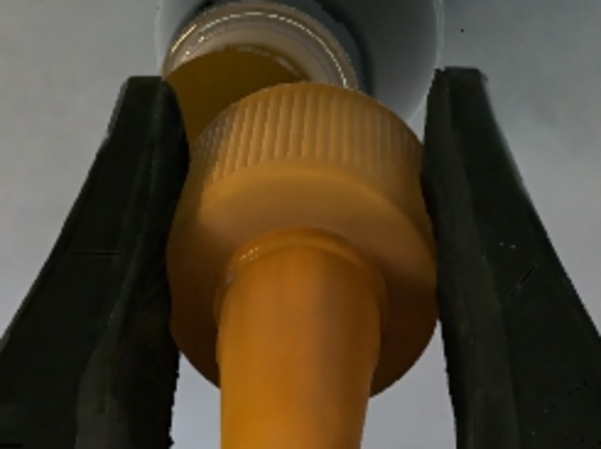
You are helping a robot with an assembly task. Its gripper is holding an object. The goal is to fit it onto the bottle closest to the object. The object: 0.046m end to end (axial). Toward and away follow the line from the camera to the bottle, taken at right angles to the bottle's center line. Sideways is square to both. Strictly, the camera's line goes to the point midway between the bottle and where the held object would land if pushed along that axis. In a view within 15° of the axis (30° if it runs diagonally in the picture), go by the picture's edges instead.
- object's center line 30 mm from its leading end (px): (296, 369)
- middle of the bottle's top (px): (233, 142)
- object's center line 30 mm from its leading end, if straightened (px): (271, 313)
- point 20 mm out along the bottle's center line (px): (202, 196)
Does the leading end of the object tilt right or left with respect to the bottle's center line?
left
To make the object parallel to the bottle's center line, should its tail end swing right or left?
left
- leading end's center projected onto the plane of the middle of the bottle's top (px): (322, 157)
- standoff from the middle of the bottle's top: 14.4 mm
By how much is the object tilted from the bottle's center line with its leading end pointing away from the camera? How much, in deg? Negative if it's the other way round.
-8
